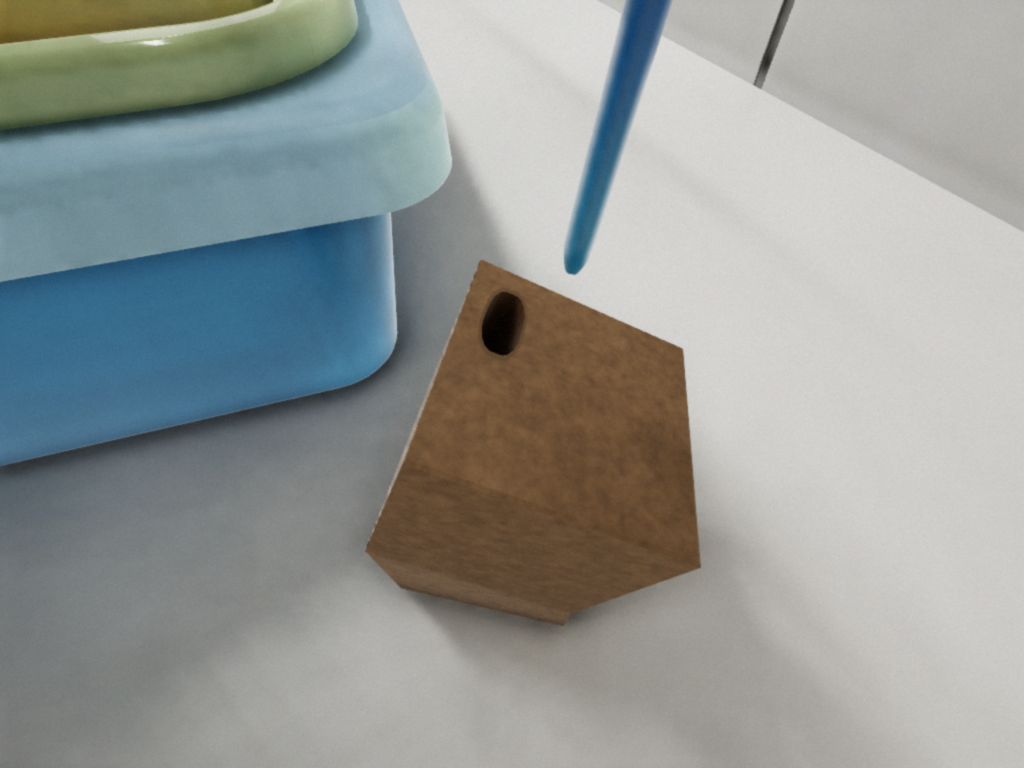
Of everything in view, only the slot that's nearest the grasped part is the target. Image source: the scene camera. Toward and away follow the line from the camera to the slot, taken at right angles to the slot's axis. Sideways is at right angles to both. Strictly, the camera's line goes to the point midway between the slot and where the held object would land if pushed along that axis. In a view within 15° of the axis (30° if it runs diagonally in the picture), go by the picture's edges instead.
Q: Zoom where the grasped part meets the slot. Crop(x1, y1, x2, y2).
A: crop(380, 0, 940, 560)
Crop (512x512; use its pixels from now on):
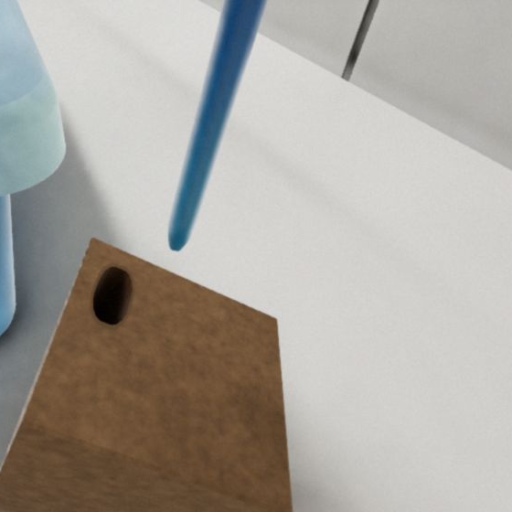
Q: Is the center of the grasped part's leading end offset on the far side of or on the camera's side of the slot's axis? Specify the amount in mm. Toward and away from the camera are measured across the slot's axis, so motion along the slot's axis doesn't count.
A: 5.2 mm to the camera's side
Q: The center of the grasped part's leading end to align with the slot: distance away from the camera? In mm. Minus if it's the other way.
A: +5.2
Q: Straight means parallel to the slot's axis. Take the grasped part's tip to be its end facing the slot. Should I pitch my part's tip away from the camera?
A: No.
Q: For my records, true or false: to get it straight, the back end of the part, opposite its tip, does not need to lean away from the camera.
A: False
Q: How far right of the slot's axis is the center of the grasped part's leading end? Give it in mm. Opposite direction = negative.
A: +4.9
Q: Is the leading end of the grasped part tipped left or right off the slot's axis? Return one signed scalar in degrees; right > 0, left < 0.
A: +13
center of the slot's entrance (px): (113, 294)
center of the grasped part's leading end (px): (175, 243)
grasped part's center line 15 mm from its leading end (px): (201, 151)
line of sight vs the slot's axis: 47°
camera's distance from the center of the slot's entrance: 8.3 cm
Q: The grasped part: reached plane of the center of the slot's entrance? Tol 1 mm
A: no
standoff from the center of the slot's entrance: 20.6 mm
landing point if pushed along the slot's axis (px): (125, 323)
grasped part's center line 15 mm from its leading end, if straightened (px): (230, 155)
